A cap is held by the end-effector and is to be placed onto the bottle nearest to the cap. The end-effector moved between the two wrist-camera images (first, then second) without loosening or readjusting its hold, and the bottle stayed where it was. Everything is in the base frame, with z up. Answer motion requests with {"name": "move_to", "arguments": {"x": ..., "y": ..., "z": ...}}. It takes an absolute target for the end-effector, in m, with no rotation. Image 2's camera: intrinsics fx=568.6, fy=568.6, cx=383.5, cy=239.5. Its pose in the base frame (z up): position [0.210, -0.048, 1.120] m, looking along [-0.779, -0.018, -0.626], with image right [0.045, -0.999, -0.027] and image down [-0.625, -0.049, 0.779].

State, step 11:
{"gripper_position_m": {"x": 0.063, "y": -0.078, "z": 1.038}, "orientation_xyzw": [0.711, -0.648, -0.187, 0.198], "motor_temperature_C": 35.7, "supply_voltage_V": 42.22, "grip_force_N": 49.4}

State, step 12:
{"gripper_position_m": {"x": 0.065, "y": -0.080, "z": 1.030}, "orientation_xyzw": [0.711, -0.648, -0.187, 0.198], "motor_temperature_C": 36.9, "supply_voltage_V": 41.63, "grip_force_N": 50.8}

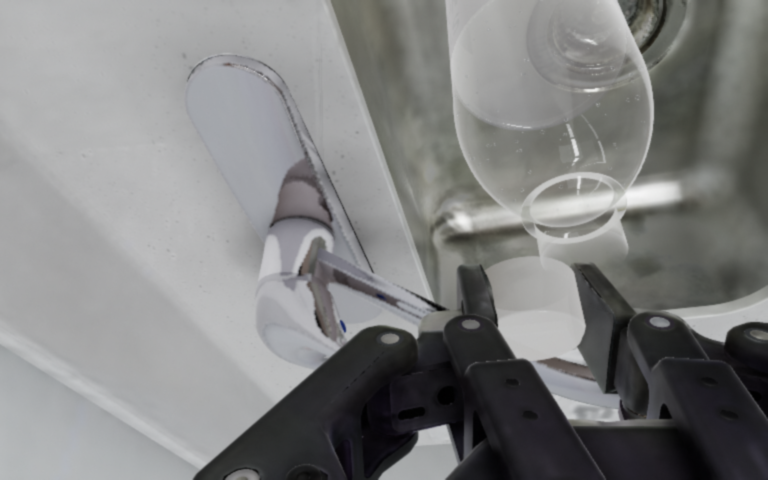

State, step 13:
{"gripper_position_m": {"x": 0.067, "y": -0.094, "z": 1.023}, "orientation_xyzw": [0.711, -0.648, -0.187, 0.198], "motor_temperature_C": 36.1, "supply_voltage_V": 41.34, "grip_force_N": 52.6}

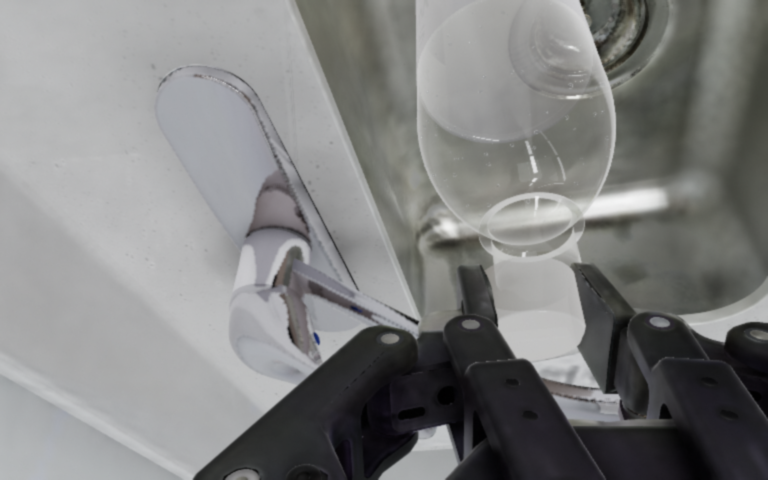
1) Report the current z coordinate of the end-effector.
1.023 m

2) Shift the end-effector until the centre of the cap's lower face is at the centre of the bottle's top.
{"name": "move_to", "arguments": {"x": 0.068, "y": -0.099, "z": 1.003}}

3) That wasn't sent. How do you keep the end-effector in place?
{"name": "move_to", "arguments": {"x": 0.067, "y": -0.094, "z": 1.023}}

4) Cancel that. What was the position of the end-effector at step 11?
{"x": 0.063, "y": -0.078, "z": 1.038}
